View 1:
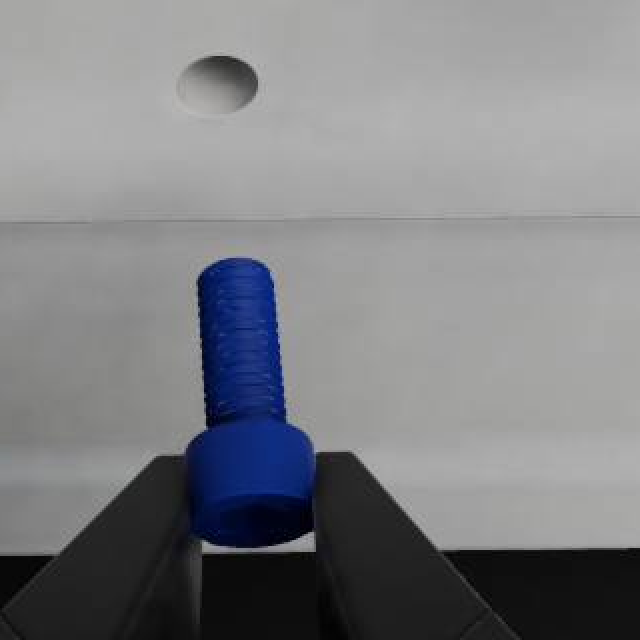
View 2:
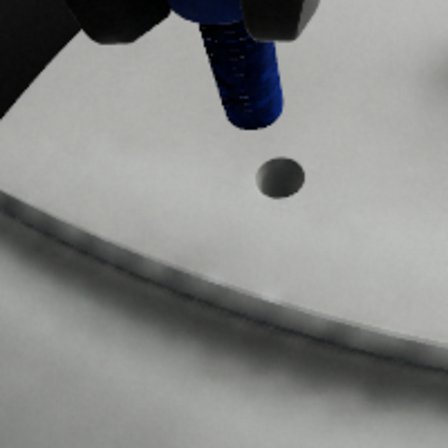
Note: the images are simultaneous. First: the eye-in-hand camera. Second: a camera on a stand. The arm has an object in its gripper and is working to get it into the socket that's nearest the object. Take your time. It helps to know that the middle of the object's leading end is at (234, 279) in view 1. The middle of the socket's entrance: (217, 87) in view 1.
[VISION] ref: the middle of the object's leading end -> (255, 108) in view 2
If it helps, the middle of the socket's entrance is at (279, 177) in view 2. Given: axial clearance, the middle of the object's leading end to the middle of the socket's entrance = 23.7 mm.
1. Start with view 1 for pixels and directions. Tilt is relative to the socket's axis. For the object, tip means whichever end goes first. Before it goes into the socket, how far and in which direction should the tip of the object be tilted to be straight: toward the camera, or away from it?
4.5° away from the camera

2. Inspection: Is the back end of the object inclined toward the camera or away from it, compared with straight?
The back end is inclined 4.5° away from the camera.

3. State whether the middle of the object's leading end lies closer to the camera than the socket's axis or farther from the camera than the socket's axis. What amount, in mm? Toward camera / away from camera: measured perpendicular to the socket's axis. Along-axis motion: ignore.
Farther, 5 mm

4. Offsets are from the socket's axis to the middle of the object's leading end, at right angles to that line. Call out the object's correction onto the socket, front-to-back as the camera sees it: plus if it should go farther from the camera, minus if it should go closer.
-5 mm
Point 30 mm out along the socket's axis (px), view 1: (235, 295)
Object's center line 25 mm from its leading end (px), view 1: (251, 492)
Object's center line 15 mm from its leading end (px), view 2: (235, 24)
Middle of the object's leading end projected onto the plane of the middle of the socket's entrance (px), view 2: (273, 201)
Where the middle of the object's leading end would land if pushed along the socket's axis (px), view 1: (221, 121)

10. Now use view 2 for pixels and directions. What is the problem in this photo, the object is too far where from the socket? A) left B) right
A

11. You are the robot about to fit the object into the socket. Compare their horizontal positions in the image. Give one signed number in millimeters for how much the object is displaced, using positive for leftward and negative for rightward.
+2 mm
